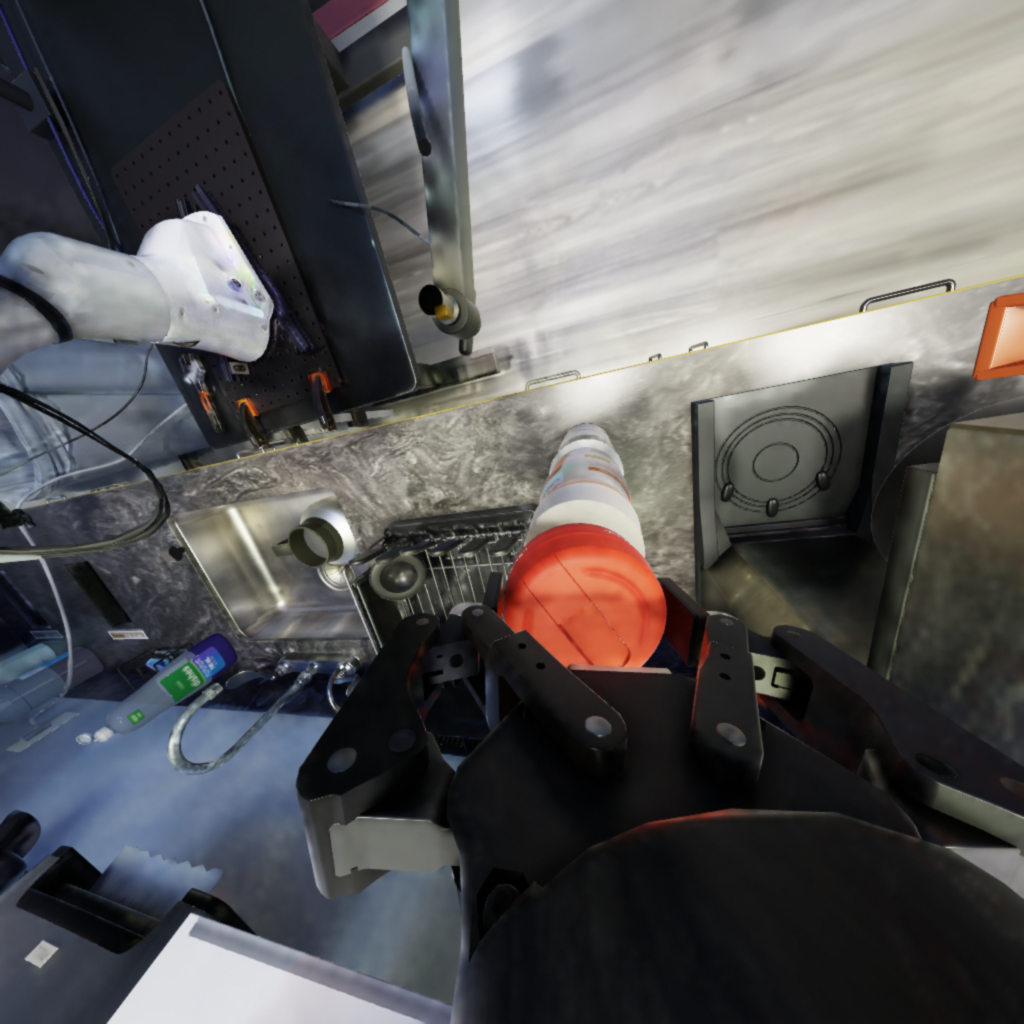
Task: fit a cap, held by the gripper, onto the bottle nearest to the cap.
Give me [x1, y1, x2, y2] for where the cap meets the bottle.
[430, 420, 720, 710]
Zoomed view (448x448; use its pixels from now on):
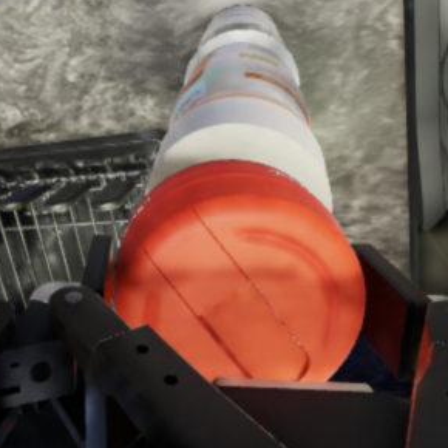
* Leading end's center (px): [223, 262]
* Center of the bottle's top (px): [233, 213]
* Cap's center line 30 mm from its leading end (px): [240, 316]
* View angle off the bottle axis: 29 degrees
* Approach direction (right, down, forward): [0.21, -0.36, 0.91]
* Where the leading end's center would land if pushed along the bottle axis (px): [224, 243]

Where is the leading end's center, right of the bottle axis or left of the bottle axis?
Left

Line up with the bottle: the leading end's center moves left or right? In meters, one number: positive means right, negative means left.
0.0027

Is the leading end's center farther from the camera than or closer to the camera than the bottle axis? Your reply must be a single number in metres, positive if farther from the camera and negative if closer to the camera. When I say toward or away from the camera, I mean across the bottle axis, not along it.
0.0128

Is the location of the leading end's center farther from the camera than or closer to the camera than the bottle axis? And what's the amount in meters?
Farther, 0.0128 m

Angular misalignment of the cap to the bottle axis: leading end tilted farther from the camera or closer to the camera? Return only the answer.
Farther
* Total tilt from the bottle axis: 12 degrees
